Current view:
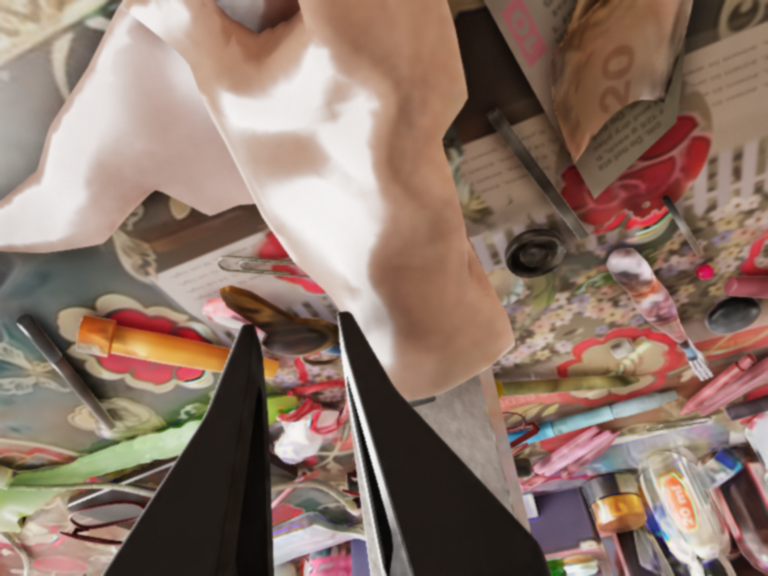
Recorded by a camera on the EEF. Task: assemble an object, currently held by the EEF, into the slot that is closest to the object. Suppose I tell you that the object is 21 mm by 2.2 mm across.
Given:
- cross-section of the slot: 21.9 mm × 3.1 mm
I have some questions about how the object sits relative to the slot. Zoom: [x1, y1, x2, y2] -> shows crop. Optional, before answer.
[200, 180, 570, 550]
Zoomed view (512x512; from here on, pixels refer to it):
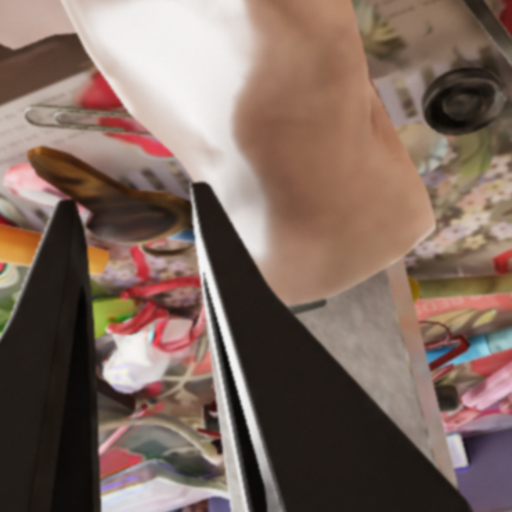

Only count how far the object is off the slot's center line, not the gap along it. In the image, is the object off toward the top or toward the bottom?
Top

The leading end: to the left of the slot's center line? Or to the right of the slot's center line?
left

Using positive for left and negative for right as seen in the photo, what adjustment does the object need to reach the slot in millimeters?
-4 mm

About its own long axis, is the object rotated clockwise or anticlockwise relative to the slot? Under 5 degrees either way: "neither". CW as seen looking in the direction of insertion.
neither

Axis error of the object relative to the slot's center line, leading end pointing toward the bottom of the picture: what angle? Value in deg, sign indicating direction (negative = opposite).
0
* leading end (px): (191, 250)
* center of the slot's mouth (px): (289, 310)
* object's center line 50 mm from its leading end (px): (54, 165)
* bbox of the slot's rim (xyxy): [252, 297, 326, 323]
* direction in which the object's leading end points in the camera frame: [0.37, 0.39, 0.85]
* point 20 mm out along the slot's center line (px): (264, 294)
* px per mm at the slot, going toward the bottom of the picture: 3.6
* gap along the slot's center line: 55 mm
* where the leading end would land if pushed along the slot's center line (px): (274, 303)
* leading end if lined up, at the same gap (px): (209, 258)
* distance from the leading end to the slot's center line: 5 mm
